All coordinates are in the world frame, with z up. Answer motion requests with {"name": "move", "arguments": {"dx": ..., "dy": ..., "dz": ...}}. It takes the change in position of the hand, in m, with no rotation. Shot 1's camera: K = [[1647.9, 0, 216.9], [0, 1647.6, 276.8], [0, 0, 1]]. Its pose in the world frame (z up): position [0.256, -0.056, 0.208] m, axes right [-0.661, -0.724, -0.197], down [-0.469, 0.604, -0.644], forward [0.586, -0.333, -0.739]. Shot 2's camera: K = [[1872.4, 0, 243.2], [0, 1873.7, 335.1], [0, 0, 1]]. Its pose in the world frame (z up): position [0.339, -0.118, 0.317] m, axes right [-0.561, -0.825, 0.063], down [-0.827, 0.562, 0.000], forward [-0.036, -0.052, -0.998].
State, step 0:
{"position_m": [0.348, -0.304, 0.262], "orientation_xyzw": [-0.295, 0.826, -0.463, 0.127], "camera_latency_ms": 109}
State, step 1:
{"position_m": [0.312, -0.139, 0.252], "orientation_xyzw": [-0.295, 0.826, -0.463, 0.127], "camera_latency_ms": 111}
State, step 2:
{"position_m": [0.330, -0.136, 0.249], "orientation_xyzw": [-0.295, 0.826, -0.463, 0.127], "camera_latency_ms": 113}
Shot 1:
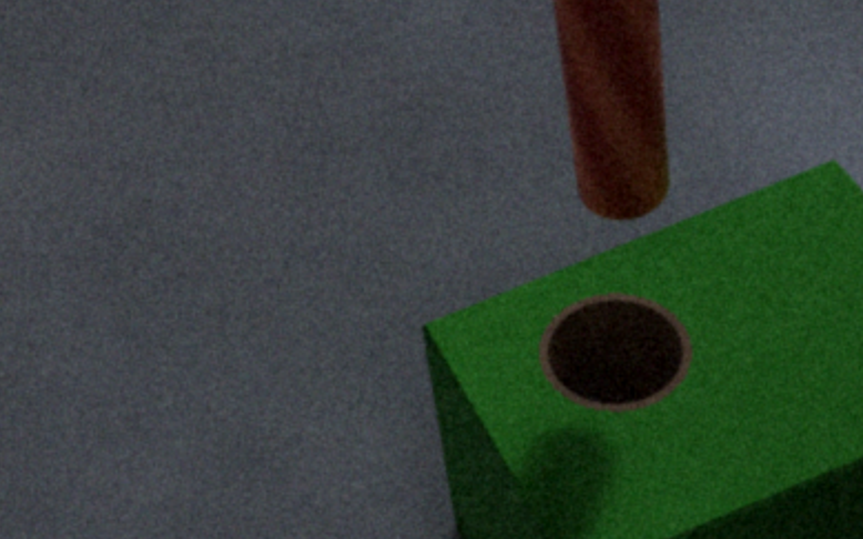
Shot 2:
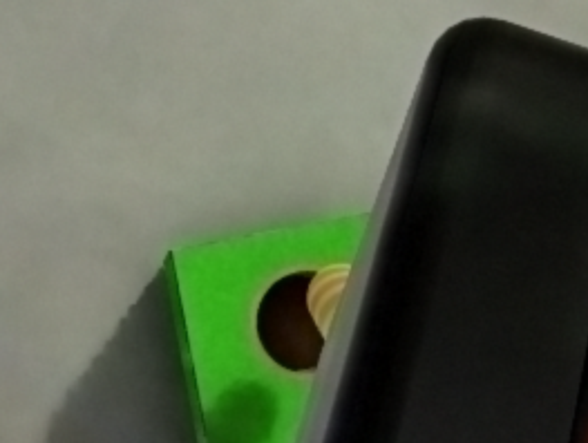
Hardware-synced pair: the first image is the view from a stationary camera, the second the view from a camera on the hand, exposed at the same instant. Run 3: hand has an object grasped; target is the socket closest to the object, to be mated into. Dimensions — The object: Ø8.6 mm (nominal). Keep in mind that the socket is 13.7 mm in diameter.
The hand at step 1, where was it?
[0.312, -0.139, 0.252]
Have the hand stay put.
{"name": "move", "arguments": {"dx": 0.000, "dy": 0.000, "dz": 0.000}}
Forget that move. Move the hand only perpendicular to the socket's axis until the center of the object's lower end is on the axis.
{"name": "move", "arguments": {"dx": -0.001, "dy": 0.003, "dz": 0.000}}
